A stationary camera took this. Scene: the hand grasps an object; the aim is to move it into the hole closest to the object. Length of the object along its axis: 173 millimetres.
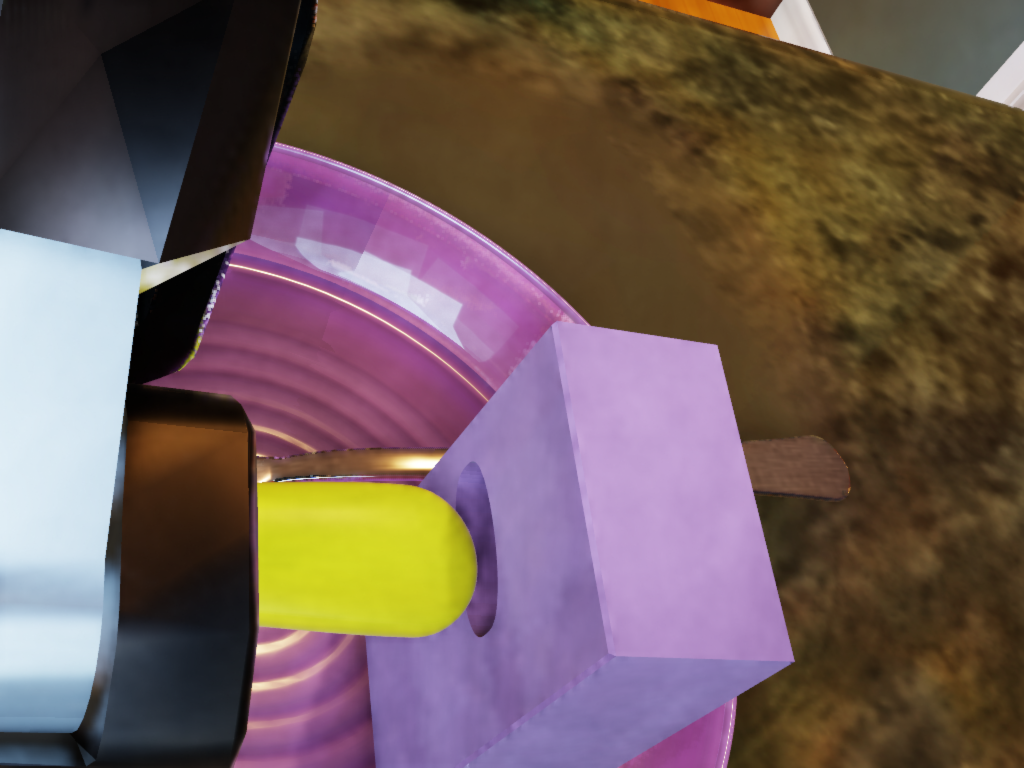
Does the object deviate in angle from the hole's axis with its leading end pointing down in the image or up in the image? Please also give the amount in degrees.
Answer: Up, 1 deg

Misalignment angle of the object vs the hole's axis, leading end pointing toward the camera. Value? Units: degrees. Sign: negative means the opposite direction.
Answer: +1

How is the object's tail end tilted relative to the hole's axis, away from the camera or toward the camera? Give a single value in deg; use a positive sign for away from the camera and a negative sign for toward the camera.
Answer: +1

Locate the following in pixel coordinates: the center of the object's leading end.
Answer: [474, 561]

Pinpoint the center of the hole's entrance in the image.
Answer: [475, 547]

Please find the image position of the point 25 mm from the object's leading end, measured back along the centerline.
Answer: [310, 554]

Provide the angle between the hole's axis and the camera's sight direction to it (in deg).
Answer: 66 deg

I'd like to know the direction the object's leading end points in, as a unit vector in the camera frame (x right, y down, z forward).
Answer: [0.91, 0.10, 0.41]

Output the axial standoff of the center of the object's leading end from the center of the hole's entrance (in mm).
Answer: 1 mm

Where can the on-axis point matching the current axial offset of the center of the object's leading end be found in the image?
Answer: [467, 546]

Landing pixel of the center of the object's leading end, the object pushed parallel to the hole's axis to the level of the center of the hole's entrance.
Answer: [483, 562]
